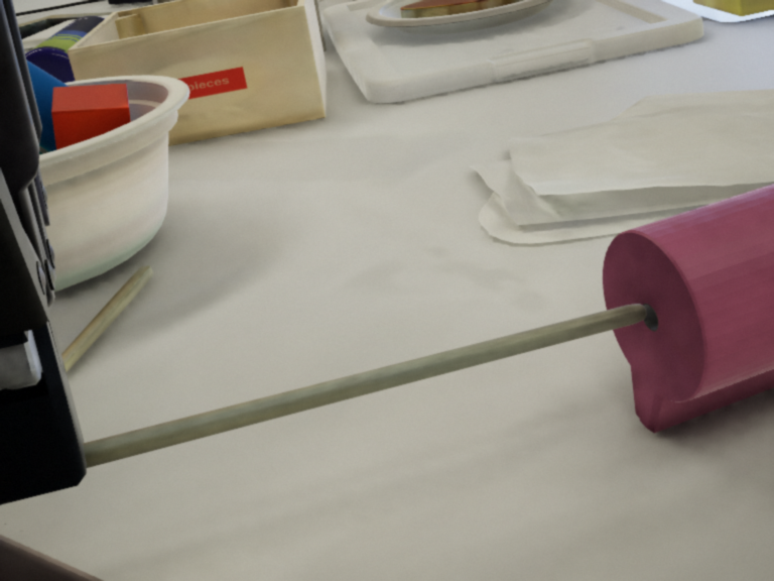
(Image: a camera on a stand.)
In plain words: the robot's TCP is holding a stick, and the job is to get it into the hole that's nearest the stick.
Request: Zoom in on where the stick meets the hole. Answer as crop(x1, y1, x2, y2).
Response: crop(530, 240, 680, 390)
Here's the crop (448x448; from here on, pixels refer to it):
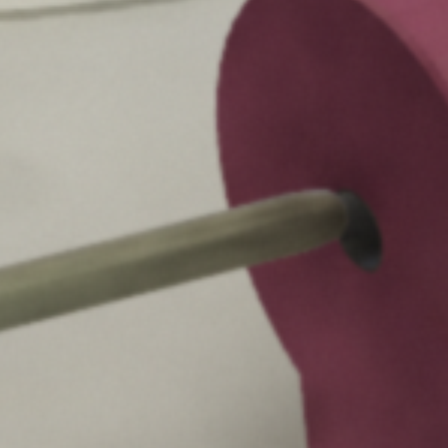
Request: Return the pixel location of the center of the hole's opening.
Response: [357, 230]
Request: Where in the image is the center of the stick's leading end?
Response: [339, 211]
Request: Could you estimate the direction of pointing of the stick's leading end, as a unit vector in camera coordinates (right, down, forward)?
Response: [0.95, -0.23, 0.20]
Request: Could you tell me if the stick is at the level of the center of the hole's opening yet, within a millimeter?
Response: Yes
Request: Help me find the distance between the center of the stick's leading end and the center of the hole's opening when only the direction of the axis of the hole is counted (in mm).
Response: 0.8 mm
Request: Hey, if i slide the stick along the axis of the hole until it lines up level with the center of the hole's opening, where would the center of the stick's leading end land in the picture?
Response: [348, 208]
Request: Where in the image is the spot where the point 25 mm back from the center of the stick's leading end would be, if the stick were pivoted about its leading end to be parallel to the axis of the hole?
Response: [51, 310]
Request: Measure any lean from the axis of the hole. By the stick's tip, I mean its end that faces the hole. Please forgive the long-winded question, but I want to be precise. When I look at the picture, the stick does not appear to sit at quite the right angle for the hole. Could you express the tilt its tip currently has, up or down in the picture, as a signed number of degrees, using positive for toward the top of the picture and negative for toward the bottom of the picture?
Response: -4°
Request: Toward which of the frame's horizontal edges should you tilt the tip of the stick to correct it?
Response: Toward the top edge
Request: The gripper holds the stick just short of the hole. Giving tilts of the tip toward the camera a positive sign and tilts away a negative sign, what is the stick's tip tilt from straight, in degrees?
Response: +3°
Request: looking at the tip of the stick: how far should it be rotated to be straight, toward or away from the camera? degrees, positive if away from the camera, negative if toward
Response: +3°
